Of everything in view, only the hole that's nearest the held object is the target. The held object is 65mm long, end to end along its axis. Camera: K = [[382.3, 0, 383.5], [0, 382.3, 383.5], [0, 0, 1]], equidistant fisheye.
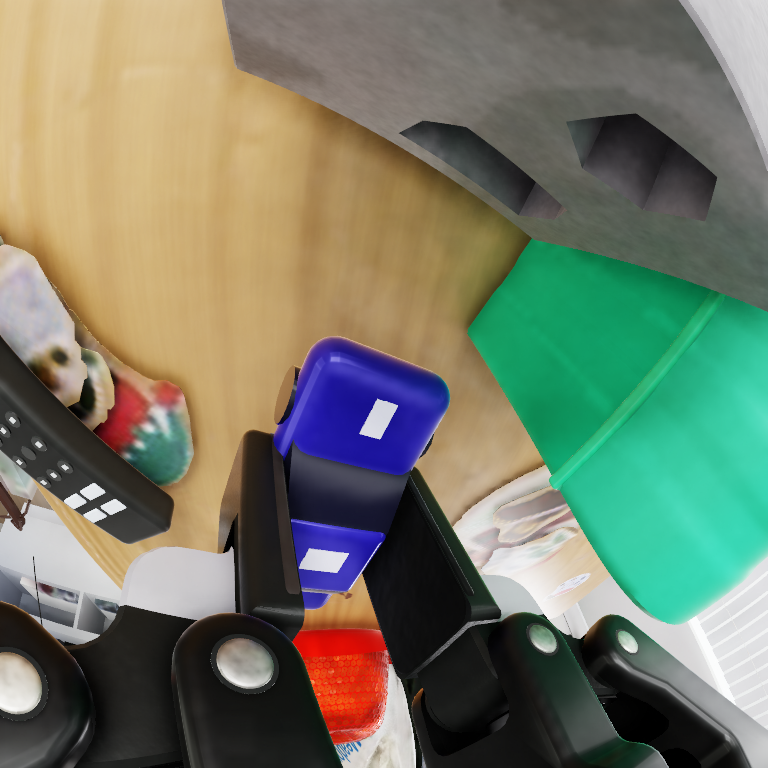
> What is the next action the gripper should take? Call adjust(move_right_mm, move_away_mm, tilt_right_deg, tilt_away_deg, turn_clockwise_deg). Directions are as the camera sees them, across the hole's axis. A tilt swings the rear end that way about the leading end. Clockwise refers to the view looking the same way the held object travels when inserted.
adjust(-0.5, 2.9, -1, -1, 0)
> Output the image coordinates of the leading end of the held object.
(393, 357)
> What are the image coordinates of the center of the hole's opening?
(489, 172)
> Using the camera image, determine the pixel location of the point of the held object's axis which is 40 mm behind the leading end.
(305, 531)
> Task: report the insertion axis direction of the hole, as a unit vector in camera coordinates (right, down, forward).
[0.46, -0.85, -0.27]
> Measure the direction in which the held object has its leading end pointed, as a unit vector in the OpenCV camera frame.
[0.44, -0.85, -0.28]
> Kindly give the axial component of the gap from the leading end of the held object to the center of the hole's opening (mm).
34.8 mm
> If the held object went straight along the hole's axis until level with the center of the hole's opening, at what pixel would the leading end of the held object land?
(495, 168)
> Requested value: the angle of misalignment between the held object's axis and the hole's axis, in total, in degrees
1°
